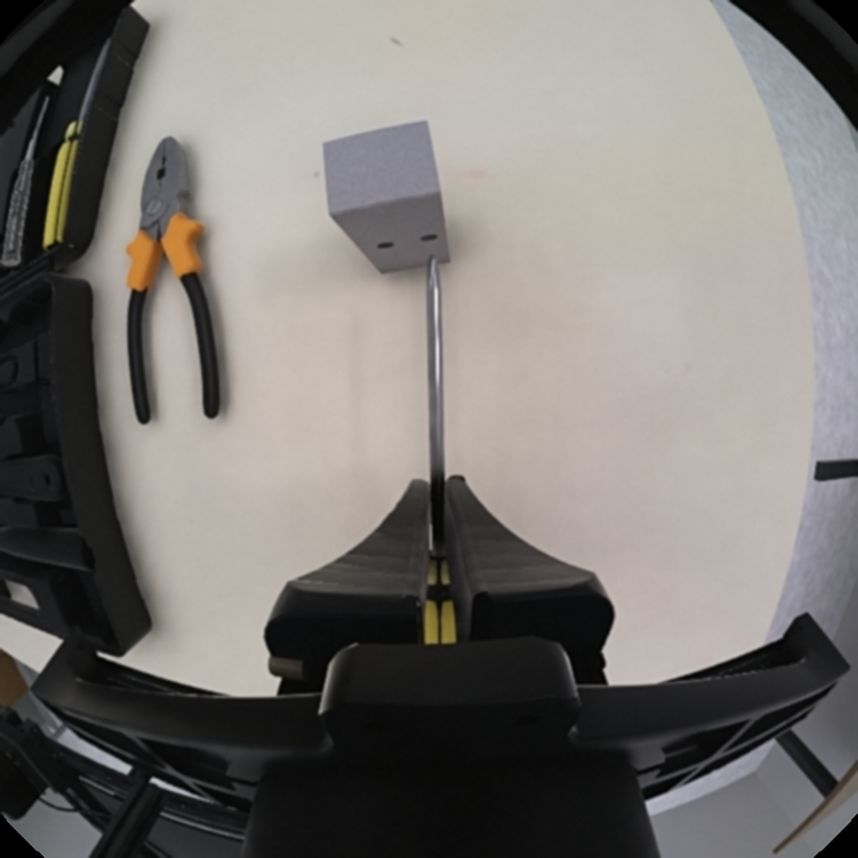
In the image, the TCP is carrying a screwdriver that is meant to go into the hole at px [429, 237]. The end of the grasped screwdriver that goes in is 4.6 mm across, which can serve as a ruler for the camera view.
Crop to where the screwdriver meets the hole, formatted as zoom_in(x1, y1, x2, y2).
zoom_in(350, 180, 510, 340)
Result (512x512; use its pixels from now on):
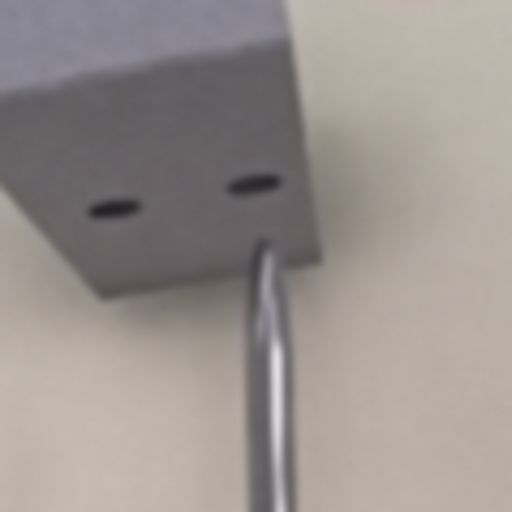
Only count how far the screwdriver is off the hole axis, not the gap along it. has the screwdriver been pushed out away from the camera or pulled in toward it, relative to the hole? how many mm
pulled in toward the camera, 9.3 mm
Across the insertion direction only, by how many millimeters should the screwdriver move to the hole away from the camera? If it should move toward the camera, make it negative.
+9.3 mm
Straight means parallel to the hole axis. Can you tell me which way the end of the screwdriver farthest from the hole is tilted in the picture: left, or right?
Left
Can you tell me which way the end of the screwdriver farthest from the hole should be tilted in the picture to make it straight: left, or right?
Right
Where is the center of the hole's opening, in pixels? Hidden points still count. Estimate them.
[254, 184]
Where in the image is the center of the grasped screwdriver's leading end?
[265, 240]
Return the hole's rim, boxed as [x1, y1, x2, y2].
[225, 174, 283, 194]
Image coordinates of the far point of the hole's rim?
[256, 193]
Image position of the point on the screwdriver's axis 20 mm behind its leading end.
[270, 443]
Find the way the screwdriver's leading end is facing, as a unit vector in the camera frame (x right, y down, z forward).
[-0.02, -0.99, -0.13]
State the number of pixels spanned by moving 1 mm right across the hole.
9.8
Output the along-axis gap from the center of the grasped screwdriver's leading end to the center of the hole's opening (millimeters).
9.3 mm
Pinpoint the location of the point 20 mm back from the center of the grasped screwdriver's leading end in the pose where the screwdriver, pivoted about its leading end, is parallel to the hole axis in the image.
[297, 441]
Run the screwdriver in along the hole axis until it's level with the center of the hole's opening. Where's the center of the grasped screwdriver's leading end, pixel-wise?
[251, 153]
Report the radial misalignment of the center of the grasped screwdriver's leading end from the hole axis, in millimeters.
9.3 mm
